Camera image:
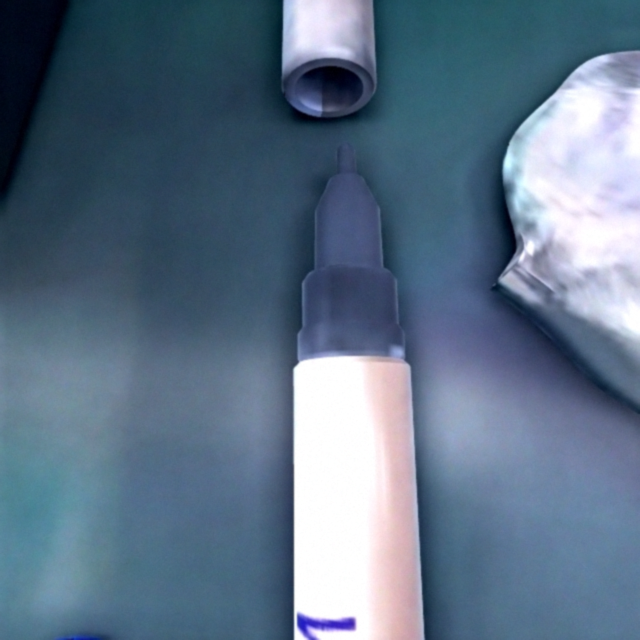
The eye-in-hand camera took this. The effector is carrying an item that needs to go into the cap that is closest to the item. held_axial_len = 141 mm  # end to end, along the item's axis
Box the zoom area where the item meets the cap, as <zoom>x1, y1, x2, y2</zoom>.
<zoom>160, 0, 540, 380</zoom>
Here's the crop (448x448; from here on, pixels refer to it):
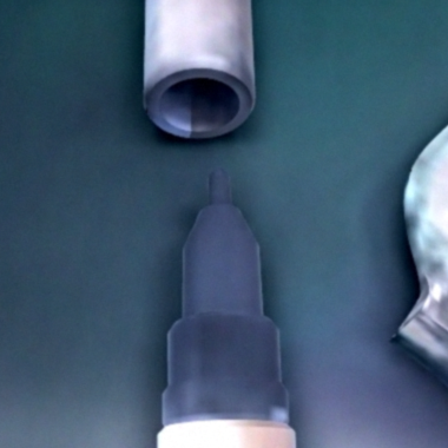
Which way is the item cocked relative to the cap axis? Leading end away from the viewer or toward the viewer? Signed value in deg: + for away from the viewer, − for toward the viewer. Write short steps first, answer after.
If it were straight, the item would be seen about 59° from end-on
It's seen about 58° from end-on
Its back end leans 59 - 58 = 1° toward the viewer, so its leading end points away from the viewer
Final answer: 1
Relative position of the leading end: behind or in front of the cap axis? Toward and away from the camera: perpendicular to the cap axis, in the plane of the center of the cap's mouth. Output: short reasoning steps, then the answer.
Leading end at [218, 167], cap at [199, 106]
Gap along the axis ≈ 10.6 mm
Pushed straight in, it lands at [217, 95]
Its miss has a component of 10.7 px toward the viewer
Scale that way ≈ 4.91 px/mm
Offset = 10.7 / 4.91 = 2.2 mm
Final answer: In front
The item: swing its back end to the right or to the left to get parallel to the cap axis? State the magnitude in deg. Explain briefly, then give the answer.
Leading end at [218, 167]
30 mm back along its center line: [224, 394]
If it were straight, that would be at [222, 394]
The difference has a component of 1.8 px to the right
At about 8.32 px/mm, that's 1.8 / 8.32 = 0.2 mm
Its back end leans asin(0.2 / 30) = 0° that way
Final answer: 0°
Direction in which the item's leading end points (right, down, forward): [-0.01, -0.98, 0.20]
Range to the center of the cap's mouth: 8.6 cm
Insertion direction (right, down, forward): [-0.01, -0.98, 0.19]
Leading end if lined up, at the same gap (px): [200, 177]
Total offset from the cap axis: 3.3 mm
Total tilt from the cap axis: 1°
